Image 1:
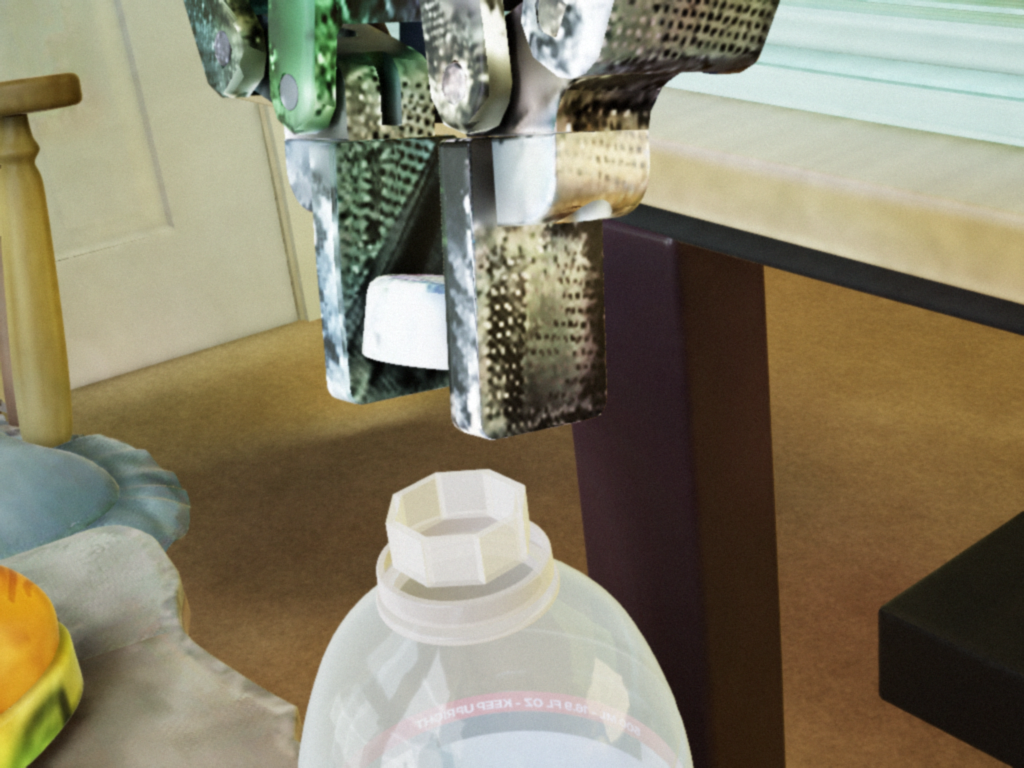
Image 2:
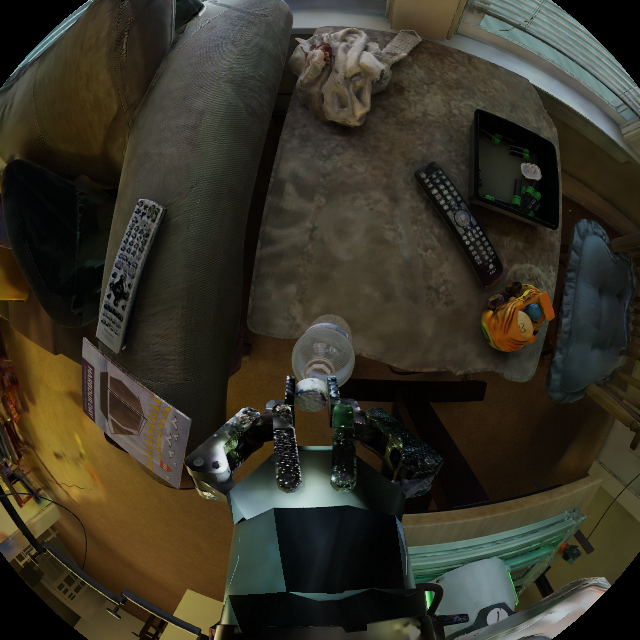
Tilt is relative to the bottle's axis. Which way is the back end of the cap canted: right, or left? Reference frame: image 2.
It's canted right.
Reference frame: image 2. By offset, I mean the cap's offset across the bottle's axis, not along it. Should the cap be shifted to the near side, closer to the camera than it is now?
Yes
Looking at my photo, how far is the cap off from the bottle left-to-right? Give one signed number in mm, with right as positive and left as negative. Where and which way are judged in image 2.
-2.0 mm
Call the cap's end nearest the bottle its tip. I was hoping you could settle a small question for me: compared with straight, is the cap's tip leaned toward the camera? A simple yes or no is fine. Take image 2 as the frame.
Yes
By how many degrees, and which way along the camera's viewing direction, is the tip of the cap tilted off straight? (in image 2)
17° toward the camera
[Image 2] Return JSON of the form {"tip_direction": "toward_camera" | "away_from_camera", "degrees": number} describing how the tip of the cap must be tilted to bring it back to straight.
{"tip_direction": "away_from_camera", "degrees": 17}
